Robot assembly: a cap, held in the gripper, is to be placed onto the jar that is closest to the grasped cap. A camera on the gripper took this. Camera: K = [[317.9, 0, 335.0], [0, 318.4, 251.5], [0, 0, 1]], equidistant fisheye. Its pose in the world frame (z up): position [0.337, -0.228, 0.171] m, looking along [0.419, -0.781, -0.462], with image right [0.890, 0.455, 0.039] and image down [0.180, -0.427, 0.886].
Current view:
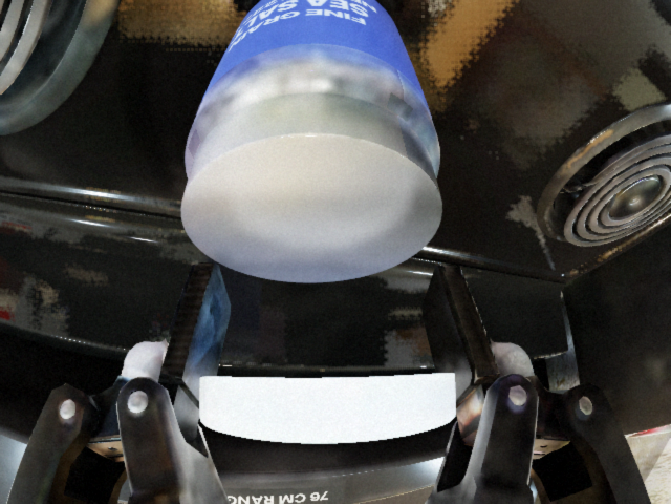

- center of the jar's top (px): x=311, y=235
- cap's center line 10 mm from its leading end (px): x=328, y=418
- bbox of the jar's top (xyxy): [178, 136, 443, 284]
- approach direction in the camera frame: [-0.04, -0.89, 0.46]
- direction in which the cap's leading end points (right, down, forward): [-0.02, -0.91, 0.42]
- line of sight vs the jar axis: 59 deg
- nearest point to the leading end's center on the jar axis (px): x=313, y=372
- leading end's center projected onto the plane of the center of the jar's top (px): x=324, y=279
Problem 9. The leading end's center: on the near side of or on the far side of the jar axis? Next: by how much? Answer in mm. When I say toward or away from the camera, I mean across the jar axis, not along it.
25.4 mm to the far side
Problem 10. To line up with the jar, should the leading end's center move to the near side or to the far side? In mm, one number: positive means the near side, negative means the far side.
25.4
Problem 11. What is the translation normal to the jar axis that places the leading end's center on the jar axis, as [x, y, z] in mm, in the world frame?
[-13.3, 21.8, 0.0]
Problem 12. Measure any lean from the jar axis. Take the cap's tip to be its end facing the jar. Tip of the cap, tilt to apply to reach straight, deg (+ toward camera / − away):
-3°
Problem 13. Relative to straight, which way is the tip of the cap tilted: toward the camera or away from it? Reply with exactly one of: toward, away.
toward
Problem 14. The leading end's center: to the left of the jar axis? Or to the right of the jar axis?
right
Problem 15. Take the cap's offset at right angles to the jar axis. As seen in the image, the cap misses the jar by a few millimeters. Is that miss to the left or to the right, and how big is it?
To the right, 2.9 mm
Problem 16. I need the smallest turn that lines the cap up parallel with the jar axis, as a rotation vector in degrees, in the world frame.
[-3, 0, 0]
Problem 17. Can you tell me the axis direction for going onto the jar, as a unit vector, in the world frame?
[0.00, 0.00, -1.00]
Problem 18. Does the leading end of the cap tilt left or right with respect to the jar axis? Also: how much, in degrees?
1 deg right
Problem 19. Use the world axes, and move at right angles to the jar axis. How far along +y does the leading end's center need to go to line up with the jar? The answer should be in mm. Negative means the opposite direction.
21.8
